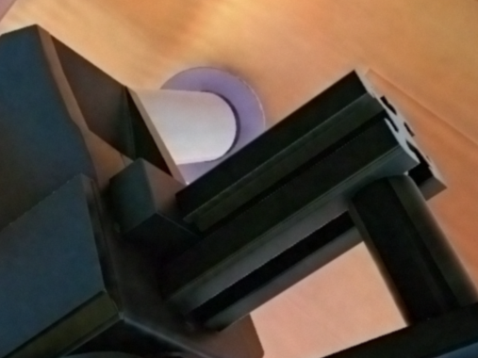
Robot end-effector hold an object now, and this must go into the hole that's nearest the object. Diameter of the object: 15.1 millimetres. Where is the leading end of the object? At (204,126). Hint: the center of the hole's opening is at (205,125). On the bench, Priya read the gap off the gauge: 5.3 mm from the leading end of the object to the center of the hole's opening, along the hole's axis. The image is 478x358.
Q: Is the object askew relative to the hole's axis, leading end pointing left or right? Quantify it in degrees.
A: right, 18°

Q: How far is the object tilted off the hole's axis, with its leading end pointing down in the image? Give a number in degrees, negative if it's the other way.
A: 1

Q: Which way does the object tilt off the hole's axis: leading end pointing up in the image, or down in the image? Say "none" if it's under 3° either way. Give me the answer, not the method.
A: none

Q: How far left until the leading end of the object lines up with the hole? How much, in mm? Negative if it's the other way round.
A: 0

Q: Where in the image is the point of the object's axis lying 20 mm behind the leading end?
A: (168,127)

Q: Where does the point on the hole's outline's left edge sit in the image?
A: (169,125)

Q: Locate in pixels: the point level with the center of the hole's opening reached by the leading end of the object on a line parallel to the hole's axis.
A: (206,125)

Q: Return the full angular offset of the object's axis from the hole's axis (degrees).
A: 18°
